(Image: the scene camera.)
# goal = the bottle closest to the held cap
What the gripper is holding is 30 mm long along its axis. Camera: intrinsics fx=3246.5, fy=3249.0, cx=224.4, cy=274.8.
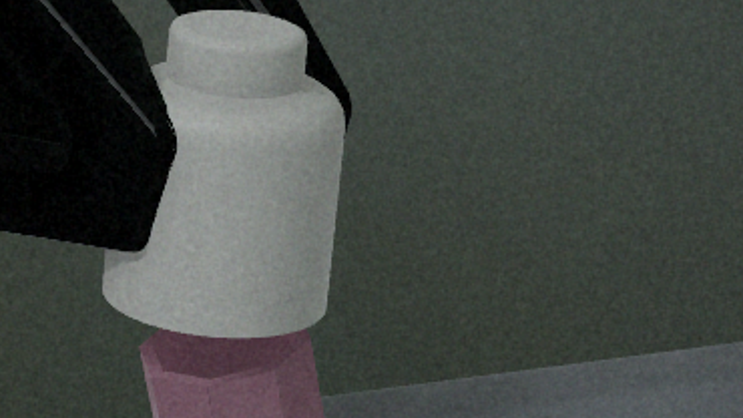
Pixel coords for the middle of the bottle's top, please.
(223, 341)

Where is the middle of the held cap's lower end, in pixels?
(214, 297)

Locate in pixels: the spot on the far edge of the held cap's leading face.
(204, 258)

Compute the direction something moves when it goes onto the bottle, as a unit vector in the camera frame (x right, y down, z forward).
[0.16, 0.88, 0.44]

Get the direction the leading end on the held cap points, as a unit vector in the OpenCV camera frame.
[-0.09, 0.94, 0.34]

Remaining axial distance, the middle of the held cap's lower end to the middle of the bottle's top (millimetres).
5.2 mm

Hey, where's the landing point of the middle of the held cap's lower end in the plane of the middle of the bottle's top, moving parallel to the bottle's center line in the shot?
(222, 340)

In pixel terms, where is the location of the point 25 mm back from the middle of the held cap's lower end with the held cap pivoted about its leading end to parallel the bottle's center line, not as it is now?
(174, 80)

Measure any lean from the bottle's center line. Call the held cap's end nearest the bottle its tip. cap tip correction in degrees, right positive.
15

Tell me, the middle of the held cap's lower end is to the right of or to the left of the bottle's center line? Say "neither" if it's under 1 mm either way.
neither

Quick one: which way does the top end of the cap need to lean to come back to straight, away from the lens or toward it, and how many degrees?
Toward the lens, 6°
